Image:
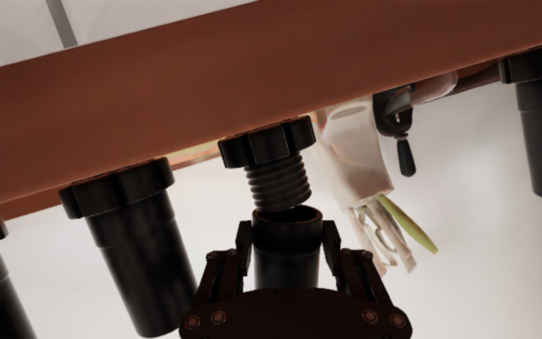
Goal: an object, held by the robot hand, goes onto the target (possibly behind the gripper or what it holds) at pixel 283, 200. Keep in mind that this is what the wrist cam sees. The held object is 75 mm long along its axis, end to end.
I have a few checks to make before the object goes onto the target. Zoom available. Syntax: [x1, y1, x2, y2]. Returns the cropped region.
[200, 140, 350, 290]
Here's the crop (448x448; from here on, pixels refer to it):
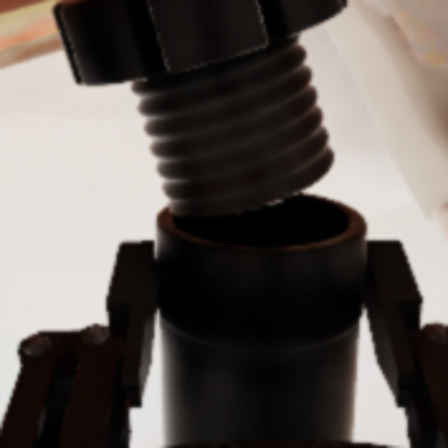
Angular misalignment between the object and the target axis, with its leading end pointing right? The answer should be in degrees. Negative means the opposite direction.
16
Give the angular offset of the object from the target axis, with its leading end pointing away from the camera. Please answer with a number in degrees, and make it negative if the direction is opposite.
0
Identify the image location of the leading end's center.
(260, 216)
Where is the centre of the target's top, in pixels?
(250, 182)
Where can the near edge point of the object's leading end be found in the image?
(271, 253)
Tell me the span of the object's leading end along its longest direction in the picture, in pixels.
212 px
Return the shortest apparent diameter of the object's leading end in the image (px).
65 px
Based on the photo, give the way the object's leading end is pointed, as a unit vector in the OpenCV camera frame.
[0.01, -0.99, -0.16]
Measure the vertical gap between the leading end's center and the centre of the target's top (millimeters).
7.6 mm
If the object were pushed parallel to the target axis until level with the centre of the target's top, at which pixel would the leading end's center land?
(250, 182)
